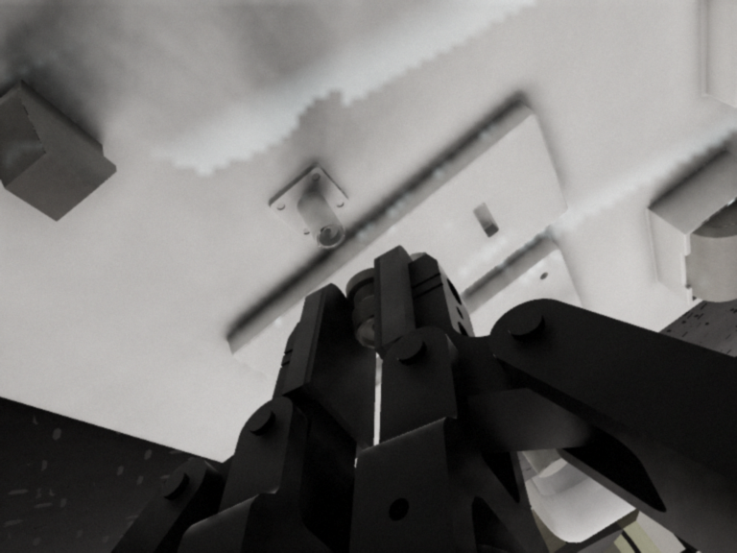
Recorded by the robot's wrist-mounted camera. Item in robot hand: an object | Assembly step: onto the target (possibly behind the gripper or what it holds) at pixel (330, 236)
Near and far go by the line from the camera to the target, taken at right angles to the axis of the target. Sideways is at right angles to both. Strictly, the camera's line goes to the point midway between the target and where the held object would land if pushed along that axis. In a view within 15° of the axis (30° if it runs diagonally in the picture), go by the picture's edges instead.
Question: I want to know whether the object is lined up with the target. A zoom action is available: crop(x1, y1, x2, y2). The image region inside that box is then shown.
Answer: crop(260, 200, 420, 360)
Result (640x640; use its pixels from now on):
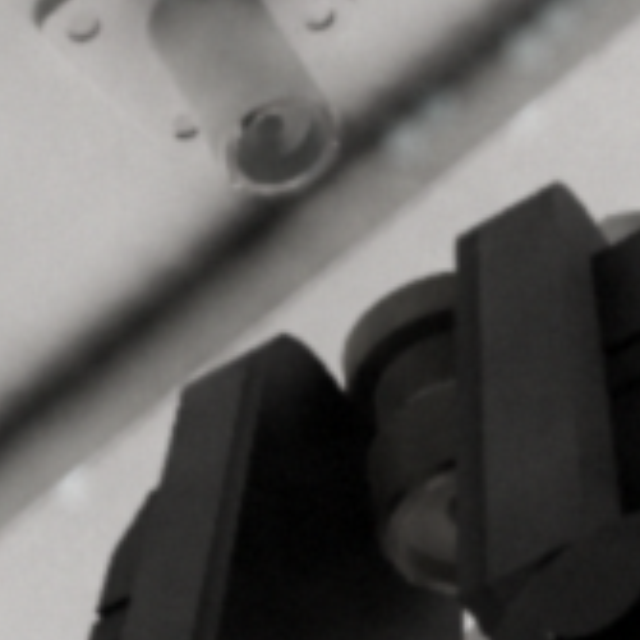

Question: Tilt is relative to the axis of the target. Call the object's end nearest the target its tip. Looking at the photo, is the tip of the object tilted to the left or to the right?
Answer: To the right.

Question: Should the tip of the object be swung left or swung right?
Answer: It should be swung left.

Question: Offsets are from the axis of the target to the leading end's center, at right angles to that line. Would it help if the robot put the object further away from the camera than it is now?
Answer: No

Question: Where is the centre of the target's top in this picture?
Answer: (281, 146)

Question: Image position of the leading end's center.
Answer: (455, 347)

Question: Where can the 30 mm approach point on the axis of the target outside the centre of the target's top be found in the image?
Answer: (473, 459)

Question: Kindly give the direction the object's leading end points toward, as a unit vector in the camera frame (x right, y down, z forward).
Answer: [-0.14, -0.71, 0.69]

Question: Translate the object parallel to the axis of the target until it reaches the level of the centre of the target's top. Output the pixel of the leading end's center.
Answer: (376, 224)

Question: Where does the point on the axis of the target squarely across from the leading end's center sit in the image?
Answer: (357, 270)
